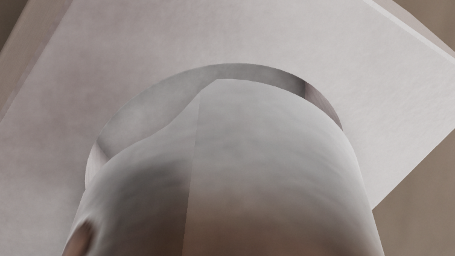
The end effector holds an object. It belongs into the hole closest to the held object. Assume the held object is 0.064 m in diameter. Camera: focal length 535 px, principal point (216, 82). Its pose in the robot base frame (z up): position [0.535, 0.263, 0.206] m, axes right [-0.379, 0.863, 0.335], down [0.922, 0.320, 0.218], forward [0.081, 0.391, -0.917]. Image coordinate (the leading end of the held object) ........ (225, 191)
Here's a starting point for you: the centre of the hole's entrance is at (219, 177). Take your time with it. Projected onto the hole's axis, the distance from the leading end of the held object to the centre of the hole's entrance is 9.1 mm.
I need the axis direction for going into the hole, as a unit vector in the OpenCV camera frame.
[-0.18, -0.53, 0.83]

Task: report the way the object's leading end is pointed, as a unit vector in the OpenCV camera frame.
[0.04, -0.52, 0.85]

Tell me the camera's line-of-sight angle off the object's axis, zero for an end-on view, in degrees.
43 deg

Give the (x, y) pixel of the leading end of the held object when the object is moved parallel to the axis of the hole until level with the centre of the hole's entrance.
(218, 167)

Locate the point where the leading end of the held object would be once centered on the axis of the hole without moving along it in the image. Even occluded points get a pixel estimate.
(226, 201)

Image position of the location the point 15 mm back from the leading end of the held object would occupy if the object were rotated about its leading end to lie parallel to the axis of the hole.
(239, 239)

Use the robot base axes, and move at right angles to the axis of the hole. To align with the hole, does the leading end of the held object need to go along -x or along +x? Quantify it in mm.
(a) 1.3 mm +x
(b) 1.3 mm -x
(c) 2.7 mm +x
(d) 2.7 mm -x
c

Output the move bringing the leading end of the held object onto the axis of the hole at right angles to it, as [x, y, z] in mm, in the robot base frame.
[2.7, 1.9, -1.0]

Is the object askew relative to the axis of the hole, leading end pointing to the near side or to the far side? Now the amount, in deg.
Far side, 3 deg

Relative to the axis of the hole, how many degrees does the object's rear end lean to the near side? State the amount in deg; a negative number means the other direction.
+3

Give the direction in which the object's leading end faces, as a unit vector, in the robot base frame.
[-0.43, 0.20, -0.88]

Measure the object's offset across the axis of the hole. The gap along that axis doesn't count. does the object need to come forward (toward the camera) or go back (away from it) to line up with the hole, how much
back, 3.4 mm

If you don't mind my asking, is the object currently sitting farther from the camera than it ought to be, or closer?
closer

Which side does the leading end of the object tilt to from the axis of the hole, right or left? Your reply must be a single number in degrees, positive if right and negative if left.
+12

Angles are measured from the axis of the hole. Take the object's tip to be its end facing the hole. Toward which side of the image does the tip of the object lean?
Right
